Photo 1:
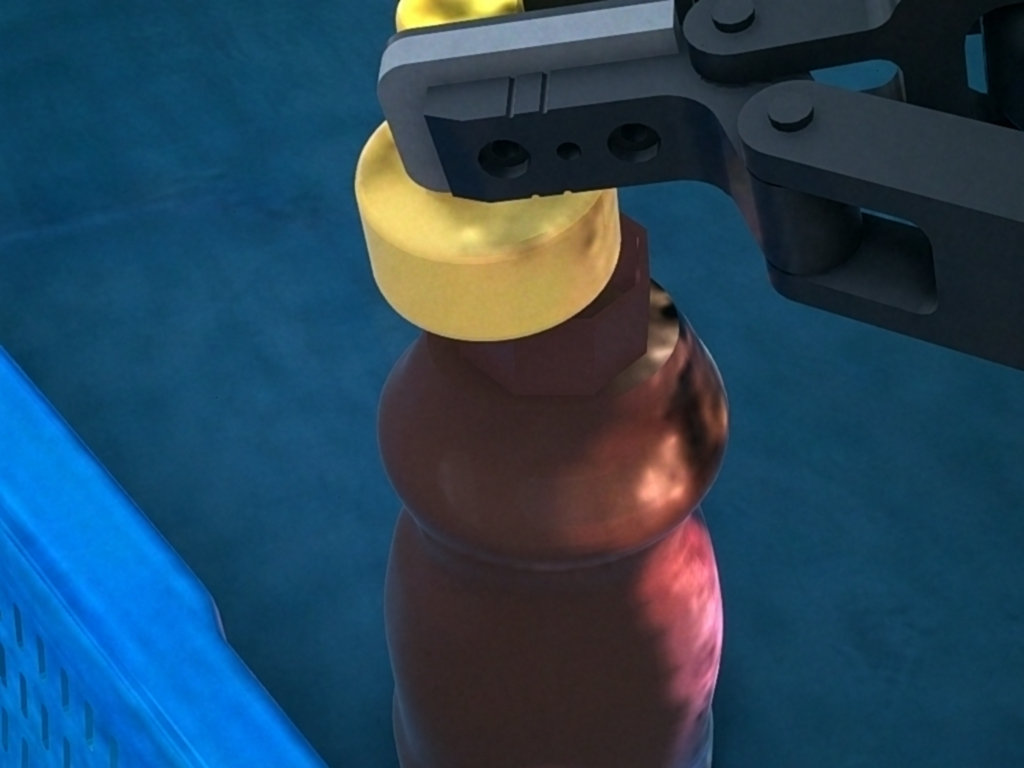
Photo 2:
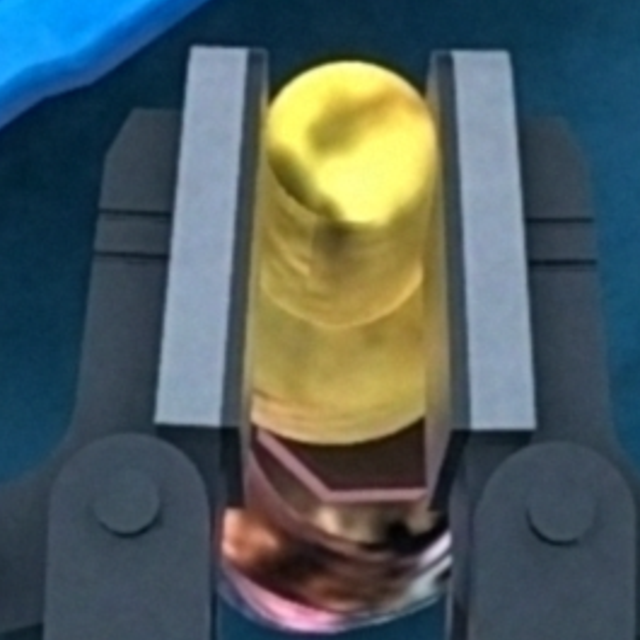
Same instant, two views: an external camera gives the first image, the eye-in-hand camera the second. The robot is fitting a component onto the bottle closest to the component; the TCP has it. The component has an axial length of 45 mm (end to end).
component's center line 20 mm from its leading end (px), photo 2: (339, 237)
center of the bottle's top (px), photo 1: (554, 256)
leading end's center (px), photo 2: (332, 295)
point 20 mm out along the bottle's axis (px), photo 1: (555, 153)
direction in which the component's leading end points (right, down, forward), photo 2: [0.03, 0.48, 0.88]
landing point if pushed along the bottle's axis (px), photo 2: (329, 306)
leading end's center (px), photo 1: (497, 254)
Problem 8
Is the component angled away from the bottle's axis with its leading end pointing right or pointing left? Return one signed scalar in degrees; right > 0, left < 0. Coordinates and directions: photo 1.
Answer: 5
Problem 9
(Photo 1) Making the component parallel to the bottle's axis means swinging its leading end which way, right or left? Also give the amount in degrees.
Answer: 5° left
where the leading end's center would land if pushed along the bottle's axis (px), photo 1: (497, 282)
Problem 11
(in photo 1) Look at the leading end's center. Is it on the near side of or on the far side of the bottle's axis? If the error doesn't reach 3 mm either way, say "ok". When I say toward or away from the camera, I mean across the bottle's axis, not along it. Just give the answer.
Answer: near side
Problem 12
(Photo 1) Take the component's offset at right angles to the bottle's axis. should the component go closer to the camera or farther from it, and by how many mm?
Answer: farther from the camera, 5.2 mm
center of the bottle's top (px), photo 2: (376, 374)
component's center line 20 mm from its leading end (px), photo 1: (480, 150)
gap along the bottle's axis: 5.7 mm
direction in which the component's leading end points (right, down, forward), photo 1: [0.10, 0.65, 0.75]
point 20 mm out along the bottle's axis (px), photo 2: (391, 342)
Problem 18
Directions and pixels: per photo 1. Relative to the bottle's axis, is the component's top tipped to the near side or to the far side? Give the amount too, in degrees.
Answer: 1° to the near side
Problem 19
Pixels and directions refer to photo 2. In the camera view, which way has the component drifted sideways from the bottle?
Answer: To the left
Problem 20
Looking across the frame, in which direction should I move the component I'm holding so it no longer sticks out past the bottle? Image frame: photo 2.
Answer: To the right.
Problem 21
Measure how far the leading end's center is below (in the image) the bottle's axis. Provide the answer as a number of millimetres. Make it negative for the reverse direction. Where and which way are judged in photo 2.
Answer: -8.2
